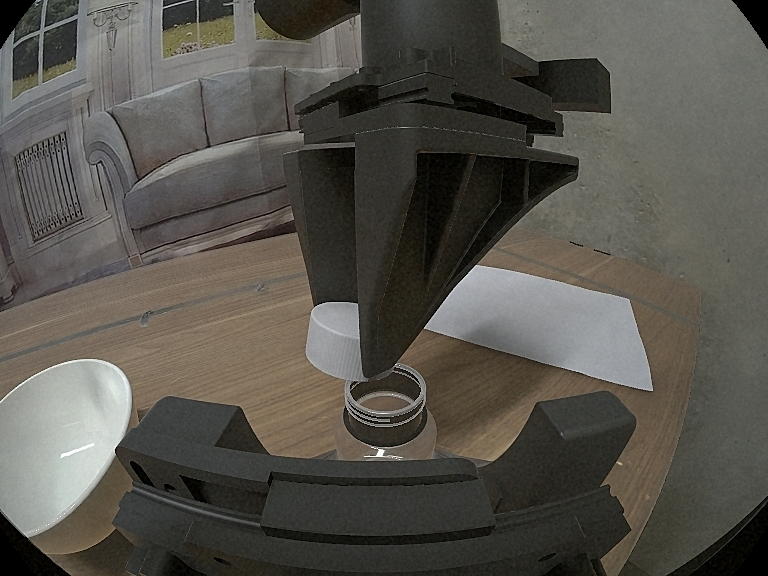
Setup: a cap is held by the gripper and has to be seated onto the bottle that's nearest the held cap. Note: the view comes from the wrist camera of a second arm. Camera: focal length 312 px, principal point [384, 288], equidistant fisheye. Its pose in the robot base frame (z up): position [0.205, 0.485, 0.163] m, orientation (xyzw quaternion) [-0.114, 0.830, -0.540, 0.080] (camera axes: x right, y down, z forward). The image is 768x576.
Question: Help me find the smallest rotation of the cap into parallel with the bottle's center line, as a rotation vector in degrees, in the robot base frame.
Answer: [-12, 10, 0]

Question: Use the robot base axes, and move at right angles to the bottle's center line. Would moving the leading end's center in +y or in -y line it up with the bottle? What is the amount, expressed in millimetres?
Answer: +y, 3.6 mm

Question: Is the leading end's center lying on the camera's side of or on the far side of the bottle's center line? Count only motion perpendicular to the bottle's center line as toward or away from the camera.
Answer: far side

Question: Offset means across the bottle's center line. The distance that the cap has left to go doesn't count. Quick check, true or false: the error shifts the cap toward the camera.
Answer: False

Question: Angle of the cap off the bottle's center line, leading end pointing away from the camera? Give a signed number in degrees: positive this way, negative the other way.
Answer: -8

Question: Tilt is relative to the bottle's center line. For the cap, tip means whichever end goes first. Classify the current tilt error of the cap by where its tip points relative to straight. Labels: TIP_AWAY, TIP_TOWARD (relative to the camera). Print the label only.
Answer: TIP_TOWARD

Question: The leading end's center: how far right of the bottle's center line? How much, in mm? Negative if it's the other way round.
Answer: -13.9

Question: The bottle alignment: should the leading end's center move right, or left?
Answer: right

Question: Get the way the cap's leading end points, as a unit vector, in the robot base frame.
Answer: [0.17, 0.21, -0.96]

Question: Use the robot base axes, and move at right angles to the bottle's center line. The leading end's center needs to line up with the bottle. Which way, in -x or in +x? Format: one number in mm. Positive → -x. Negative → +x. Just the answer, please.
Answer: +16.1

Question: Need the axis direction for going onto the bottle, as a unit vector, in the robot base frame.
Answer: [0.00, 0.00, -1.00]
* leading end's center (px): [349, 359]
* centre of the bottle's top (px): [385, 384]
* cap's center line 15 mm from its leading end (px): [356, 326]
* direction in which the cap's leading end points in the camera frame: [-0.21, 0.94, 0.25]
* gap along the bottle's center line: 7.1 mm
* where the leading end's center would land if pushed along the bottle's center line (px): [350, 372]
